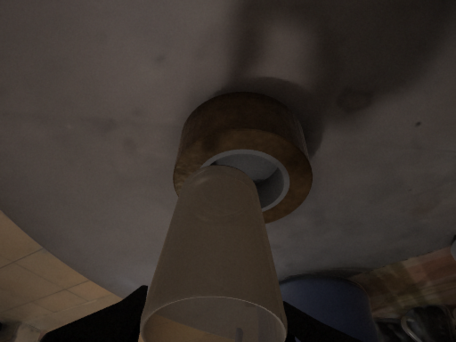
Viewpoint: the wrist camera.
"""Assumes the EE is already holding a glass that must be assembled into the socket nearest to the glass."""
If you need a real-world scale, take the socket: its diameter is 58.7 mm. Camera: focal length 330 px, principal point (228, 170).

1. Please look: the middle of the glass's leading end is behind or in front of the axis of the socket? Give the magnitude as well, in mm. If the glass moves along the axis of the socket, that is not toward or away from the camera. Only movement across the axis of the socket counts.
behind, 4.1 mm
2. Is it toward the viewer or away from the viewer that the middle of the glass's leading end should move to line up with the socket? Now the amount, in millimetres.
toward, 4.1 mm
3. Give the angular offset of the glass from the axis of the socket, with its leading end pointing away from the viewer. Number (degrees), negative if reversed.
7
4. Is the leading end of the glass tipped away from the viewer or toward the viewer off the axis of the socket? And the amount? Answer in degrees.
away, 7°
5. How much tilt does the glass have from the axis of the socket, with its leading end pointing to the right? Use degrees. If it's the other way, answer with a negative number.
-1
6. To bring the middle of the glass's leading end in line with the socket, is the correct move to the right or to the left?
right
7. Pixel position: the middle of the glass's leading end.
(219, 193)
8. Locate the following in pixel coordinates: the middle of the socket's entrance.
(242, 185)
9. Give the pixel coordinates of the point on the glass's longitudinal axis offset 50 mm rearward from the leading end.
(217, 249)
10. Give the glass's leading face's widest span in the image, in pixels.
74 px
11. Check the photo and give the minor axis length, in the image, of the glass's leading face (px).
56 px
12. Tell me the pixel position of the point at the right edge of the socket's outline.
(283, 186)
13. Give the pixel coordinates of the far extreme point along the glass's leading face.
(219, 219)
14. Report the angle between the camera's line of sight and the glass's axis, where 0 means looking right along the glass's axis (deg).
41°
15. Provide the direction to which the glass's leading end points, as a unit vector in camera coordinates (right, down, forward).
[0.00, -0.60, 0.80]
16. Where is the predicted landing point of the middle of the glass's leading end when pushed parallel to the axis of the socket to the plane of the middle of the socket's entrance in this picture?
(219, 188)
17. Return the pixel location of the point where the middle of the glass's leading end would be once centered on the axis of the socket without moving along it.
(242, 190)
